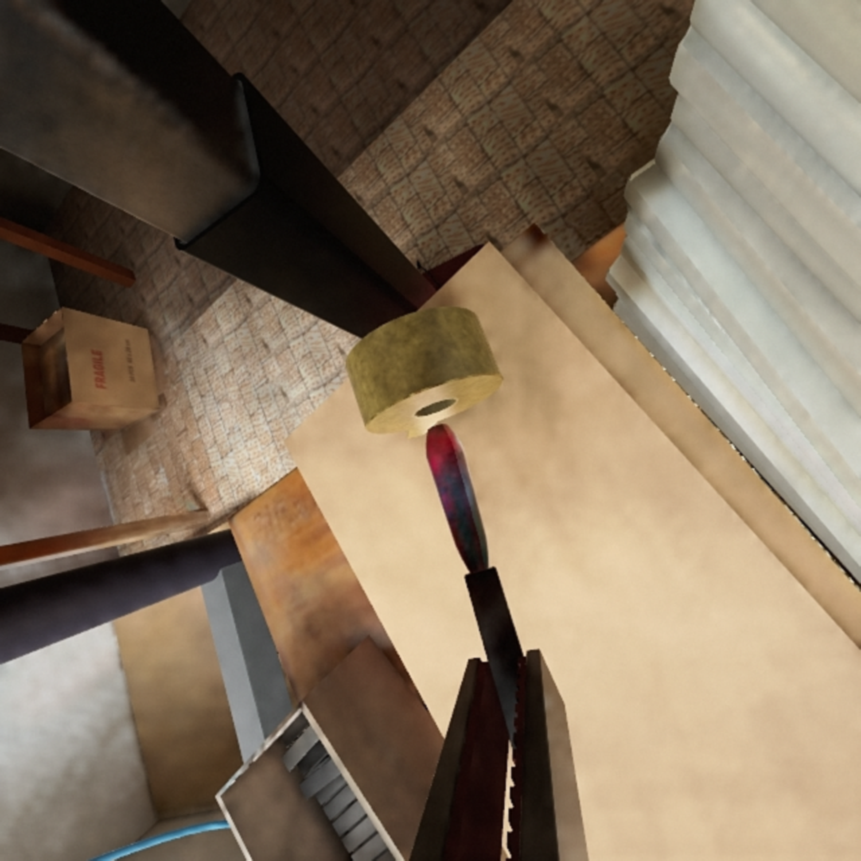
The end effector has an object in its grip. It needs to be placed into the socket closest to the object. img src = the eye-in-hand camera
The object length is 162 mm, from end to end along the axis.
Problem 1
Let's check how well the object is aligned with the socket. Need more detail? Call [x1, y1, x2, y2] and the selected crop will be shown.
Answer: [360, 390, 550, 580]
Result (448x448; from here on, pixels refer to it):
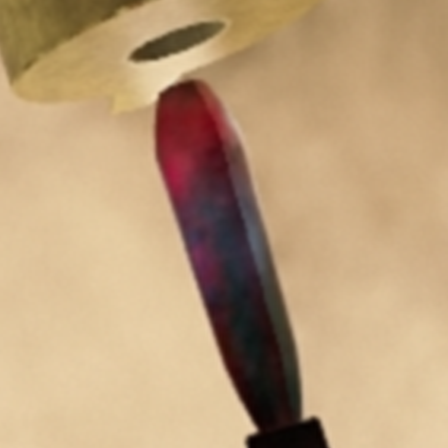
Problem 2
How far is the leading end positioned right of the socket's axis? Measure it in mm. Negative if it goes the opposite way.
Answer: -2
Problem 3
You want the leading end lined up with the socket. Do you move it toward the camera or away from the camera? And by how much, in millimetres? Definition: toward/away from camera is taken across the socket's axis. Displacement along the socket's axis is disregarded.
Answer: Hard to tell from this view: probably between 0 mm and 12 mm away. I'd look again from closer, or from another side.
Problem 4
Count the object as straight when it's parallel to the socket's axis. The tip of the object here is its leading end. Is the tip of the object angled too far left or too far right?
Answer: Too far right
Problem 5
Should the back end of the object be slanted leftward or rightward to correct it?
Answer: It should be slanted rightward.
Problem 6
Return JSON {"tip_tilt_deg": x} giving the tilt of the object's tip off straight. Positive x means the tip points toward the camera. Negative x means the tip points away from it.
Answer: {"tip_tilt_deg": -10}
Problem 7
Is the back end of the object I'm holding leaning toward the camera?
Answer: Yes.
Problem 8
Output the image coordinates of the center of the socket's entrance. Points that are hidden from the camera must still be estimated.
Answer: [177, 42]
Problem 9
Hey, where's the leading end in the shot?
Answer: [182, 90]
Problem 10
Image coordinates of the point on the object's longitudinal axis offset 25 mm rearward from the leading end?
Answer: [219, 216]
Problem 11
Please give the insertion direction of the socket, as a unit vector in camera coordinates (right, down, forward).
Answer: [-0.33, -0.93, 0.17]
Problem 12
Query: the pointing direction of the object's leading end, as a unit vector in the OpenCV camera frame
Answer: [-0.26, -0.91, 0.33]
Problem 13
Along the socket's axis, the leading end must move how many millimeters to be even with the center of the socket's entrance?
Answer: 10 mm
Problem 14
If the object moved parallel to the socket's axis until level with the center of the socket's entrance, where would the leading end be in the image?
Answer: [165, 43]
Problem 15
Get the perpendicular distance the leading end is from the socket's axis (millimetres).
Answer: 3 mm
